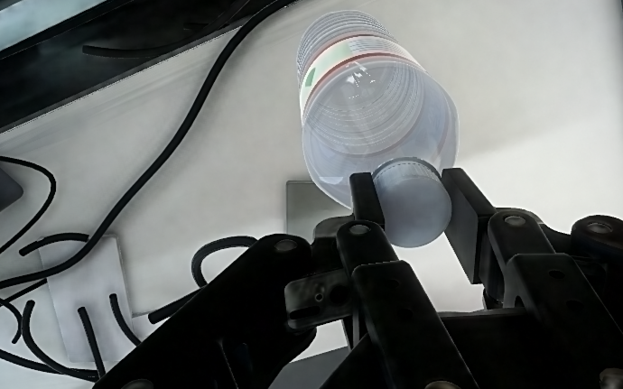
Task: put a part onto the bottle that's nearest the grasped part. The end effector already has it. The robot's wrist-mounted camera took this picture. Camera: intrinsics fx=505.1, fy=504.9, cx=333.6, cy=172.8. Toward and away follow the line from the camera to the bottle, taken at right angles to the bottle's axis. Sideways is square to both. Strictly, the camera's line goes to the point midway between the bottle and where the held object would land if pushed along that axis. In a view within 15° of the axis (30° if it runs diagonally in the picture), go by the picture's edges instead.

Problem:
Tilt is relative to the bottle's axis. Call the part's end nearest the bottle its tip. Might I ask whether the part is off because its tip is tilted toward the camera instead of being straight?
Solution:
No
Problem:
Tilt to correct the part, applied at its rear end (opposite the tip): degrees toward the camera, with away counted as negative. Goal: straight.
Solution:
-6°
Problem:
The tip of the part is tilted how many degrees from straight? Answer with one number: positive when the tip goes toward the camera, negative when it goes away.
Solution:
-6°
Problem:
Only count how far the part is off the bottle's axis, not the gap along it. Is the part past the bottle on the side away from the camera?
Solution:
Yes
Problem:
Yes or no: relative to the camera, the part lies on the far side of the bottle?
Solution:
Yes
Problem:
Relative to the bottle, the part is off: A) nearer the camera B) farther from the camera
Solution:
B
